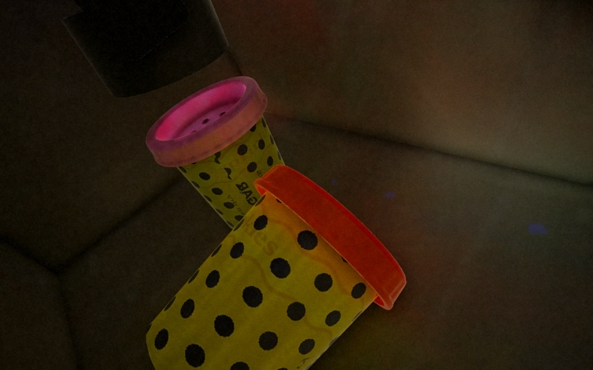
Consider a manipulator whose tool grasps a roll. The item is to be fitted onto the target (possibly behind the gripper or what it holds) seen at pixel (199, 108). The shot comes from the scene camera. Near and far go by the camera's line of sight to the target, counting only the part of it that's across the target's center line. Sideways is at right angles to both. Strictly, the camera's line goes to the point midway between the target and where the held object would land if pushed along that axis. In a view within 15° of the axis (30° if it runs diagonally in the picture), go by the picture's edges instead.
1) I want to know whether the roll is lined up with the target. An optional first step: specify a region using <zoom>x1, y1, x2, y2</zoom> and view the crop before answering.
<zoom>80, 30, 300, 250</zoom>
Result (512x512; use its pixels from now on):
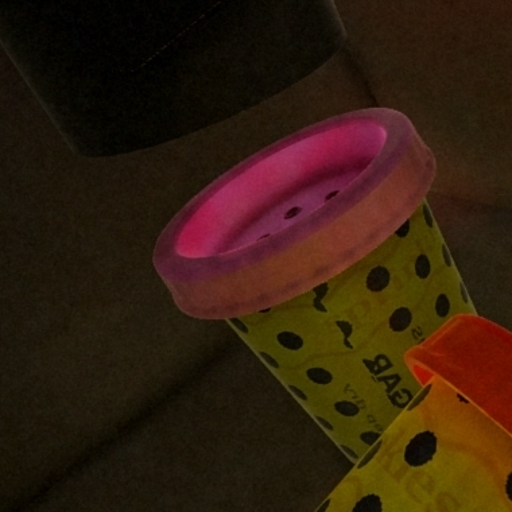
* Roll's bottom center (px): (212, 89)
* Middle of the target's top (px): (278, 182)
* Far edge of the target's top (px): (256, 149)
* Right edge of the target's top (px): (402, 109)
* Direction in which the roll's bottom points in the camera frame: [0.29, 0.76, 0.58]
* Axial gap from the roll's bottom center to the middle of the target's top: 17.7 mm
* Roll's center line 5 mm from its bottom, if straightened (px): (193, 59)
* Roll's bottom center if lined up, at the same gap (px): (217, 86)
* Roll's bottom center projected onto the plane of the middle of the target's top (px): (274, 184)
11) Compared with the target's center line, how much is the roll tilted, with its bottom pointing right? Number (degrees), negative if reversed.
-5
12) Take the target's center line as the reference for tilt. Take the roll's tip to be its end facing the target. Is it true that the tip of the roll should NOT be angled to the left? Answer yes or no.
yes
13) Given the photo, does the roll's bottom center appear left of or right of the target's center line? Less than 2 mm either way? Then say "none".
none
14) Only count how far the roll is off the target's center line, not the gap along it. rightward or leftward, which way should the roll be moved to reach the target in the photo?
rightward
